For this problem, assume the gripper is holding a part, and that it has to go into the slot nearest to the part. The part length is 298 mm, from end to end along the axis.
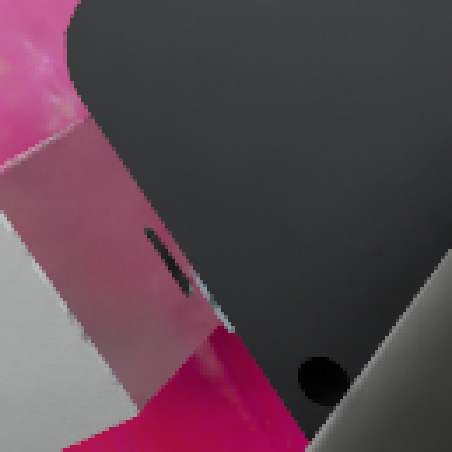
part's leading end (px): (208, 301)
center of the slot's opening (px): (168, 261)
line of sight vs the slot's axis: 48.9°
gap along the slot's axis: 7.0 mm
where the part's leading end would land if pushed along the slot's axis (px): (182, 314)
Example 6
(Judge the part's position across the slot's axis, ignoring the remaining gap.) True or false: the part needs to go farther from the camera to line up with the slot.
True
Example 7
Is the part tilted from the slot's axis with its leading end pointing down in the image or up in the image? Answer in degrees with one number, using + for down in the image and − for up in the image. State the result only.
-1.0
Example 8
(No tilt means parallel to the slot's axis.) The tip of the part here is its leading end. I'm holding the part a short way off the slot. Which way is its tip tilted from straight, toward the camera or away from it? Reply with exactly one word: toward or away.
away
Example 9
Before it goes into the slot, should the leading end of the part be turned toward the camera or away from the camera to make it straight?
toward
